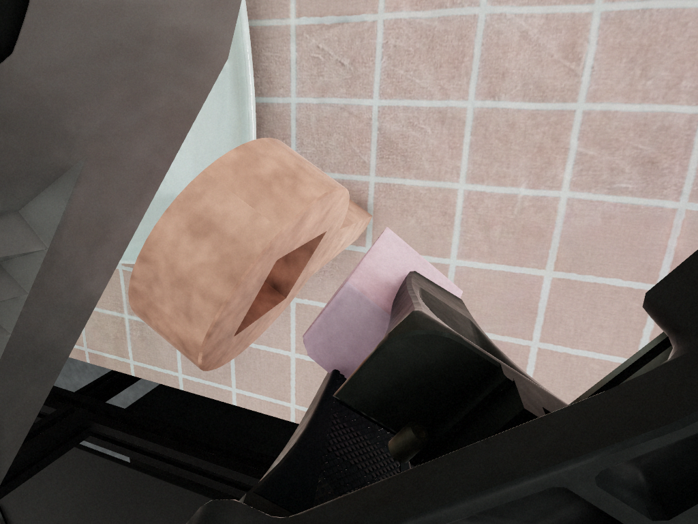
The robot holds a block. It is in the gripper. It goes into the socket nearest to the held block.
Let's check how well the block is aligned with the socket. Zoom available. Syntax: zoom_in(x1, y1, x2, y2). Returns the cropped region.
zoom_in(180, 110, 490, 420)
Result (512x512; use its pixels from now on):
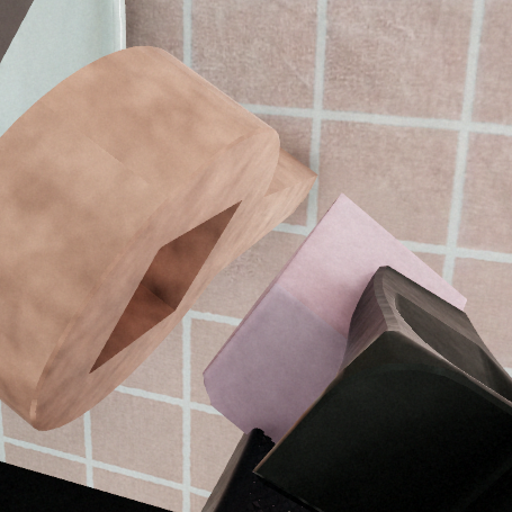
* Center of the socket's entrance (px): (169, 282)
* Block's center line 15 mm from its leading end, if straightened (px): (327, 334)
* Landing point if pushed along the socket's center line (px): (189, 228)

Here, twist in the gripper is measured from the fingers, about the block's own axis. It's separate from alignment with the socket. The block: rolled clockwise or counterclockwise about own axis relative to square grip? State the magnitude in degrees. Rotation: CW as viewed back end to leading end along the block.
Counterclockwise, 11°
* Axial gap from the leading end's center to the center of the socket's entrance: 20 mm

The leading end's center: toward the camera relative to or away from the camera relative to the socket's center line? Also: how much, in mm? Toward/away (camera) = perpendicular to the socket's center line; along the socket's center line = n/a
Toward, 17 mm

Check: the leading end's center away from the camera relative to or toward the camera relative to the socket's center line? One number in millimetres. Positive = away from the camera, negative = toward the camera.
-17
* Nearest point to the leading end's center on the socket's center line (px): (240, 338)
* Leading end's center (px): (267, 288)
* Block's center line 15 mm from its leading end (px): (327, 334)

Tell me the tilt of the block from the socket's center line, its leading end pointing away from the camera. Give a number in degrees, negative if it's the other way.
-7

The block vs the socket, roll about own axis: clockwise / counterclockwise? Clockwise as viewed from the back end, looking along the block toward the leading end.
Counterclockwise
